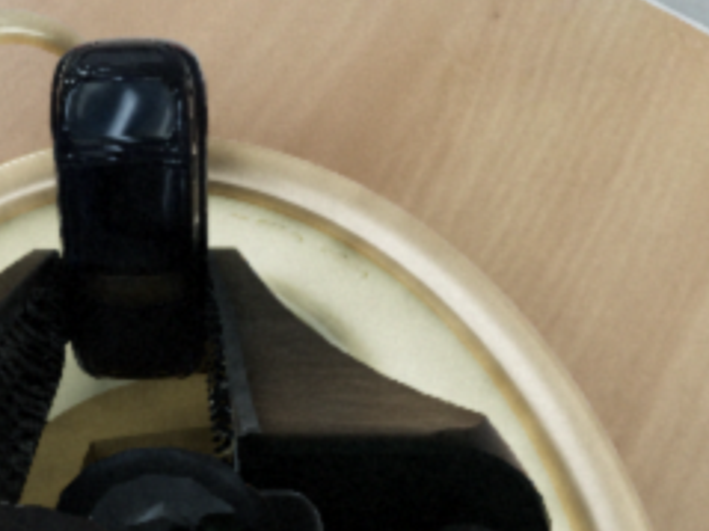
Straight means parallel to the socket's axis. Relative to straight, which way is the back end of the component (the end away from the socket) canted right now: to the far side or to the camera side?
Camera side
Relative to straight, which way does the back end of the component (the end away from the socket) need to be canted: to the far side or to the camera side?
Far side
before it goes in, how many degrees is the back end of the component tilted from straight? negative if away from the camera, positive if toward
+11°
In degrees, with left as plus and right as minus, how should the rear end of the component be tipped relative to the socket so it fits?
+6°
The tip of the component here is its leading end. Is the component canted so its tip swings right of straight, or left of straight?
Left
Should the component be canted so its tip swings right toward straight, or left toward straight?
Right
